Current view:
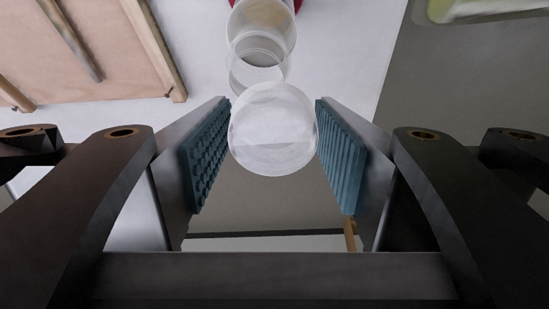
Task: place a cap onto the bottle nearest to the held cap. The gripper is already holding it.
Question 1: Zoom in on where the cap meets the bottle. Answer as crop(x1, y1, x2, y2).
crop(180, 0, 370, 190)
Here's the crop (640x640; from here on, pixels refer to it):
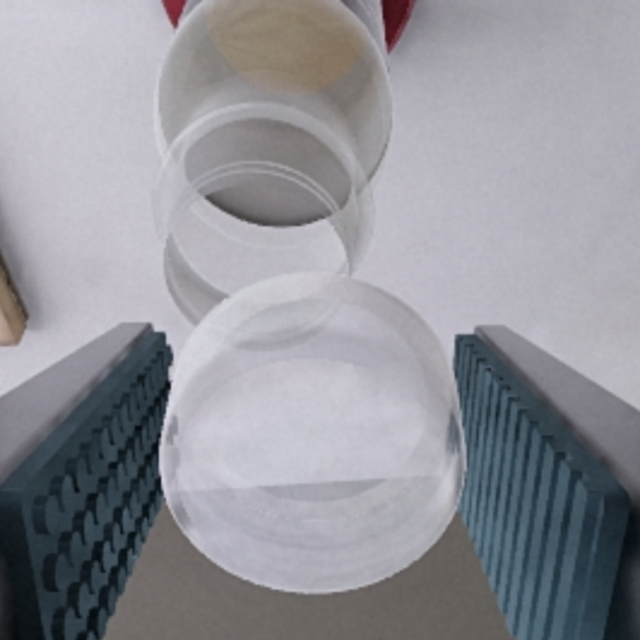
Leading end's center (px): [314, 409]
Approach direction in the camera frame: [0.01, -0.77, 0.64]
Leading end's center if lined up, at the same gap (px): [243, 391]
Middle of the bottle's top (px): [258, 266]

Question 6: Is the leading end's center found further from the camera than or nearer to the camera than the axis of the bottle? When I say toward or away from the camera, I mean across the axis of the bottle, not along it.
Further
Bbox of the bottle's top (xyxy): [162, 173, 351, 343]

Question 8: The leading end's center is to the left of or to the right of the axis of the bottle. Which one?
Right

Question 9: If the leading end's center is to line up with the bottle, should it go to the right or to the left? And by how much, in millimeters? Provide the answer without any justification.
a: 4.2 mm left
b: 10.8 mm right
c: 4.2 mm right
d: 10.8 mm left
d
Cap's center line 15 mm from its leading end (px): [312, 462]
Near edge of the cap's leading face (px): [329, 269]
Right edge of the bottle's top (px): [353, 275]
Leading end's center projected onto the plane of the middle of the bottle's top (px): [317, 284]
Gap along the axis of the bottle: 33.4 mm
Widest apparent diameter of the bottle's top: 193 px
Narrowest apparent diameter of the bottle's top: 169 px
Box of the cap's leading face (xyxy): [173, 268, 456, 522]

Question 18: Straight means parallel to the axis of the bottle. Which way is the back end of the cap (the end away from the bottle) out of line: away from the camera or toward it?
Toward it

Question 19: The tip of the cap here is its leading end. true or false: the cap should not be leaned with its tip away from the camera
true
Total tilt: 14 degrees
